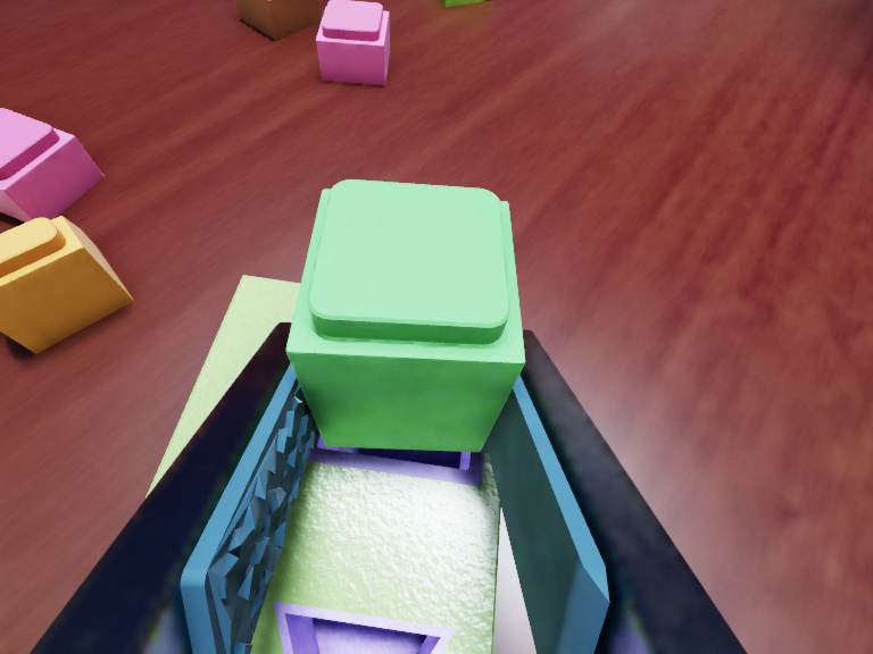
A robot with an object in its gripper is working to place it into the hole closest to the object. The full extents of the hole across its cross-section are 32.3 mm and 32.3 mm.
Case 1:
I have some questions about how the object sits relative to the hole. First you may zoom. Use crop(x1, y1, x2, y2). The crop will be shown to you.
crop(230, 140, 600, 510)
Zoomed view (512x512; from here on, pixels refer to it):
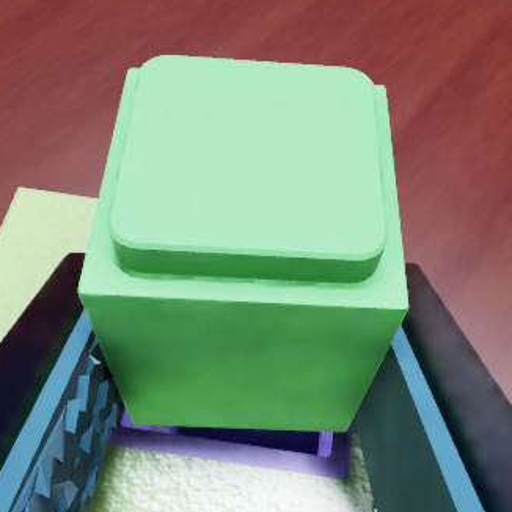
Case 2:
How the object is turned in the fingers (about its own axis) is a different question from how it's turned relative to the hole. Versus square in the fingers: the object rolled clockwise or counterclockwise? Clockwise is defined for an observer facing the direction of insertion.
Clockwise
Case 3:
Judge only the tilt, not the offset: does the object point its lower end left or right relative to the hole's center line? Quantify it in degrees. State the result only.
1° left
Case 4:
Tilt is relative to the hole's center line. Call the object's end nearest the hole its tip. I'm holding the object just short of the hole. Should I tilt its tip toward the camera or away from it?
Away from the camera.
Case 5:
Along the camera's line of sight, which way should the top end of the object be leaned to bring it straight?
Toward the camera
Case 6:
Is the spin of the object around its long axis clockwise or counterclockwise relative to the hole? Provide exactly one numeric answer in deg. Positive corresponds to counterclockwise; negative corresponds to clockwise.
+6
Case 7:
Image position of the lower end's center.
(245, 331)
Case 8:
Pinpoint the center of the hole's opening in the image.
(242, 343)
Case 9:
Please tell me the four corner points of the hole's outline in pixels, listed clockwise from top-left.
(168, 246), (347, 272), (330, 457), (120, 425)
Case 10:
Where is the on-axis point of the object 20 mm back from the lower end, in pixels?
(248, 264)
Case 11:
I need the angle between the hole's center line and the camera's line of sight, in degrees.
22
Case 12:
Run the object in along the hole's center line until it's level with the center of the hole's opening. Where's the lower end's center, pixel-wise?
(245, 340)
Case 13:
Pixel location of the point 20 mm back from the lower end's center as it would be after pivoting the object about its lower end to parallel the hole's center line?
(246, 271)
